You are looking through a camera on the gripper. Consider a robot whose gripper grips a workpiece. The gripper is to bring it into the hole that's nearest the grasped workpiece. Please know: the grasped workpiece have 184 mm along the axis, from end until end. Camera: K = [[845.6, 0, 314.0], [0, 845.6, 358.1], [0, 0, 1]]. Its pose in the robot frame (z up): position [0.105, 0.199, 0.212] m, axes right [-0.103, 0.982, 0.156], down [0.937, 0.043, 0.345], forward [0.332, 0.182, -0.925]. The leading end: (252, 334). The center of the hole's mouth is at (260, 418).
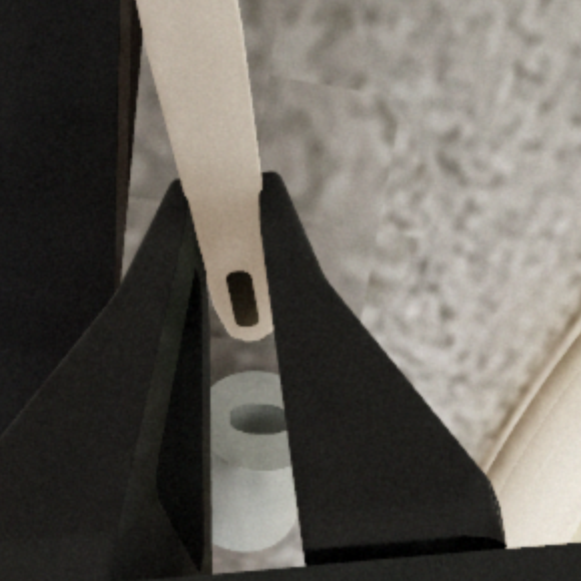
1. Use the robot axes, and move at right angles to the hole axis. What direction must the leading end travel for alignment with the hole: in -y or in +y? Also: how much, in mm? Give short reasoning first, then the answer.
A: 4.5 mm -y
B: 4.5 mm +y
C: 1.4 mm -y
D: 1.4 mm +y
Move right ≈ 4.9 mm, along [0.09, 0.98, 0.16]
Move away from the camera ≈ -1.8 mm, along [-0.49, 0.18, -0.85]
y: 4.9 × 0.98 + -1.8 × 0.18 = 4.5 mm
Answer: B
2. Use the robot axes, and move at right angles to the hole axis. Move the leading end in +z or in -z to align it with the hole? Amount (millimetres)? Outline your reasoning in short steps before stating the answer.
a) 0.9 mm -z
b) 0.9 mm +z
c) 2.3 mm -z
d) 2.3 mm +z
Move right ≈ 4.9 mm, along [0.09, 0.98, 0.16]
Move away from the camera ≈ -1.8 mm, along [-0.49, 0.18, -0.85]
z: 4.9 × 0.16 + -1.8 × -0.85 = 2.3 mm
Answer: d
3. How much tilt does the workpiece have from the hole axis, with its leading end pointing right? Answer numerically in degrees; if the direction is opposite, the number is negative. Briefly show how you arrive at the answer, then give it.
Leading end at (252, 334)
50 mm back along its center line: (218, 158)
If it were straight, that would be at (287, 126)
The difference has a component of 60.4 px left
At about 6.45 px/mm, that's 60.4 / 6.45 = 9.4 mm
Its back end leans asin(9.4 / 50) = 11° that way, so its leading end points right
Answer: 11
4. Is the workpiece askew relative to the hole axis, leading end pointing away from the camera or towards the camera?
Away
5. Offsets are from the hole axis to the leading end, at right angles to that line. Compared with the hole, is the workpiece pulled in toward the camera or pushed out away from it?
Pushed out
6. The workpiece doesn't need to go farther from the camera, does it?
No, it doesn't.
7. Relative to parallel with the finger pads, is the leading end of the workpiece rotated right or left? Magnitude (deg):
0°
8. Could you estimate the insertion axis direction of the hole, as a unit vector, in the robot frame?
[0.87, 0.00, -0.50]
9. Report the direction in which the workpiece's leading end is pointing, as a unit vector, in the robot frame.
[0.76, 0.22, -0.61]
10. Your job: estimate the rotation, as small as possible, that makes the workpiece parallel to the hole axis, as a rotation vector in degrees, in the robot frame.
[-6, -9, -11]
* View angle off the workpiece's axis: 33°
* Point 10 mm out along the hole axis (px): (265, 391)
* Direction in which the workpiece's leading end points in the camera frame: [0.04, 0.51, 0.86]
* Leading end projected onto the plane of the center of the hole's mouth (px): (239, 408)
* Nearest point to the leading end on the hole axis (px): (274, 345)
